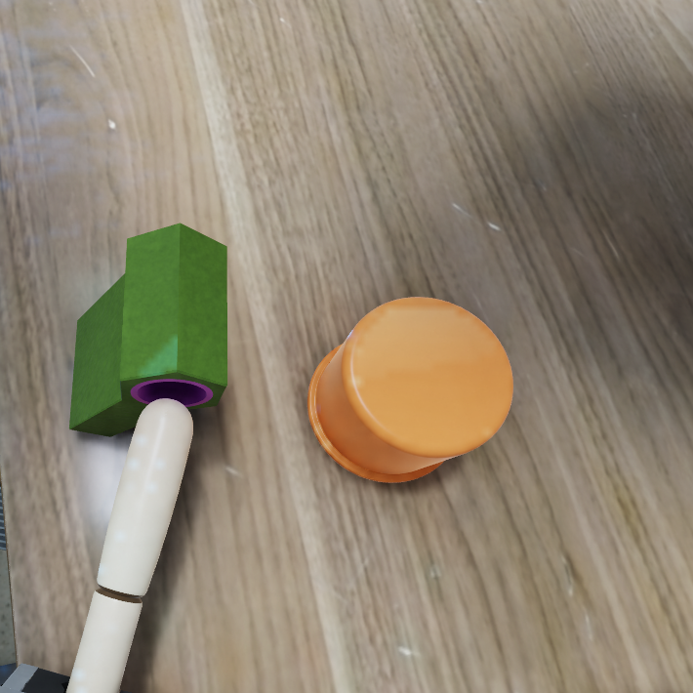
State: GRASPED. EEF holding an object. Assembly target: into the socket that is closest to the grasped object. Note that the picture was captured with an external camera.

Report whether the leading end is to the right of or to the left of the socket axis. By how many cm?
0.0 cm
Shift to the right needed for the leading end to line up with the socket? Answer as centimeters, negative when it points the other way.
0.0
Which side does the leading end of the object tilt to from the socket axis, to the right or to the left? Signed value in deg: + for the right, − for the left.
14
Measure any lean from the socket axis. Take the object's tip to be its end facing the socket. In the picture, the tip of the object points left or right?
right
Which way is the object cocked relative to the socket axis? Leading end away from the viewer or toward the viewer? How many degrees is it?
Toward, 5 degrees
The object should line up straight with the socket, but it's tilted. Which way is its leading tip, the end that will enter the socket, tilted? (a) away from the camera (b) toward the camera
b
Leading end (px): (172, 400)
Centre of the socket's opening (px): (171, 394)
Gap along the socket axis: 0.2 cm
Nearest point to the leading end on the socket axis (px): (171, 400)
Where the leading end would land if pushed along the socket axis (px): (172, 394)
